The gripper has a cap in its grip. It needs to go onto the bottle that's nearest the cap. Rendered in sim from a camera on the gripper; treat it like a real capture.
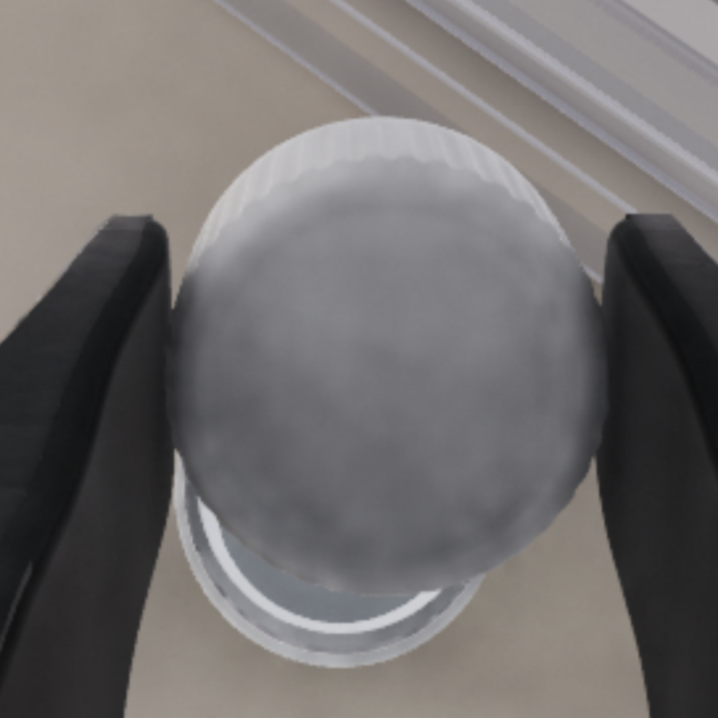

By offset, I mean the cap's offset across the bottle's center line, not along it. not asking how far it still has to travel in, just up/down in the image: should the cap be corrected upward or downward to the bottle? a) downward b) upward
a
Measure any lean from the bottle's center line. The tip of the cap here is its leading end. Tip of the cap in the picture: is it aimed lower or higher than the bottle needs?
higher
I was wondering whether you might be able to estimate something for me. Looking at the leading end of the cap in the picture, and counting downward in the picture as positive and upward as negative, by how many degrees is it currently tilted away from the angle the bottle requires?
-27°
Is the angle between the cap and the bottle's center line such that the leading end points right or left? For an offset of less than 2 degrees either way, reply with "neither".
neither
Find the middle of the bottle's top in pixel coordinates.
(342, 471)
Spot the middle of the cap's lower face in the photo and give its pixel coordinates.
(380, 308)
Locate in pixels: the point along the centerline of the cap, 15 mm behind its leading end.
(386, 369)
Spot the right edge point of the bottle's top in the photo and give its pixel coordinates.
(500, 471)
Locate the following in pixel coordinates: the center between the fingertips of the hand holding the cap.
(384, 306)
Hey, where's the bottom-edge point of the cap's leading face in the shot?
(378, 500)
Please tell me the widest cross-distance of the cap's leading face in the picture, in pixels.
393 px
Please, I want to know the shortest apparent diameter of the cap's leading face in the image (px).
382 px
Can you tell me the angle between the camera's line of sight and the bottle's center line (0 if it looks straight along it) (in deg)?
3 degrees
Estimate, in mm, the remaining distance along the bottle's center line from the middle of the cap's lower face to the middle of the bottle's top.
Hard to tell when looking along the axis: roughly 6 to 22 mm. A look from the side would settle it.
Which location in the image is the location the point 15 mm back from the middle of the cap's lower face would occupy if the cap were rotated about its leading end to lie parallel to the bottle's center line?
(386, 280)
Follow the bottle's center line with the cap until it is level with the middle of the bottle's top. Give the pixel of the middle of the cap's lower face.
(375, 332)
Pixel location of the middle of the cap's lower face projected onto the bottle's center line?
(343, 462)
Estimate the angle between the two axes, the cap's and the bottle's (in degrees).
27 degrees
